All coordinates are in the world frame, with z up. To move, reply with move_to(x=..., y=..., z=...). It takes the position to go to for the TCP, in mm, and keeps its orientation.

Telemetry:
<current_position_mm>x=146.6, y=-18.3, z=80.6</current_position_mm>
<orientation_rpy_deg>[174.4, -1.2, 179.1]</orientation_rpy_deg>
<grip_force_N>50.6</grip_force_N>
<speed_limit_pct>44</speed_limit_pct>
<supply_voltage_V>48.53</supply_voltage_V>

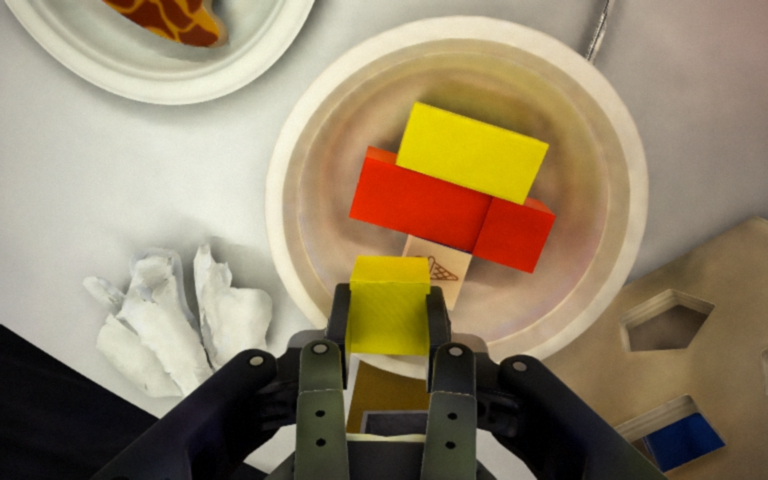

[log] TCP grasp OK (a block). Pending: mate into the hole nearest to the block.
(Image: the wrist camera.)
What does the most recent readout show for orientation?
[174.4, -1.2, 179.1]
